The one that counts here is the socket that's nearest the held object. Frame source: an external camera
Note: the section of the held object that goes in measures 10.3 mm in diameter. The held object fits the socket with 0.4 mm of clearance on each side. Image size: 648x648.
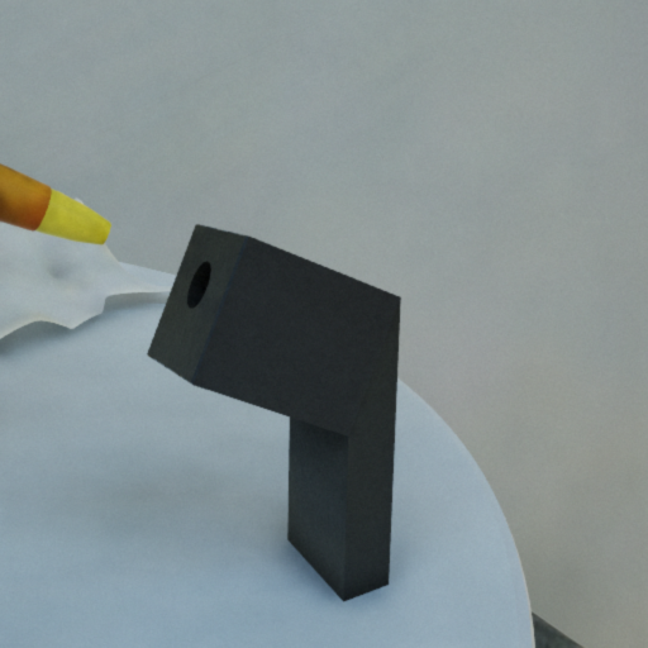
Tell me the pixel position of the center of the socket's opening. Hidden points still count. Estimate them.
[198, 284]
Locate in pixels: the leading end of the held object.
[107, 234]
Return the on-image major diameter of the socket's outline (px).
50 px
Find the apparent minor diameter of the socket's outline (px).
17 px
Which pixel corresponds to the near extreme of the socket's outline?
[206, 288]
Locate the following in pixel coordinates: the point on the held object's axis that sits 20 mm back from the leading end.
[17, 200]
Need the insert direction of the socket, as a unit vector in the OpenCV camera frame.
[0.84, 0.32, 0.43]
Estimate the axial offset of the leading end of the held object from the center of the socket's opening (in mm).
23 mm
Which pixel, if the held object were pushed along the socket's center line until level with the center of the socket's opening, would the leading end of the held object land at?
[204, 271]
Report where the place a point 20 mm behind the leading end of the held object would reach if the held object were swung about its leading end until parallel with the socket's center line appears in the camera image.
[17, 200]
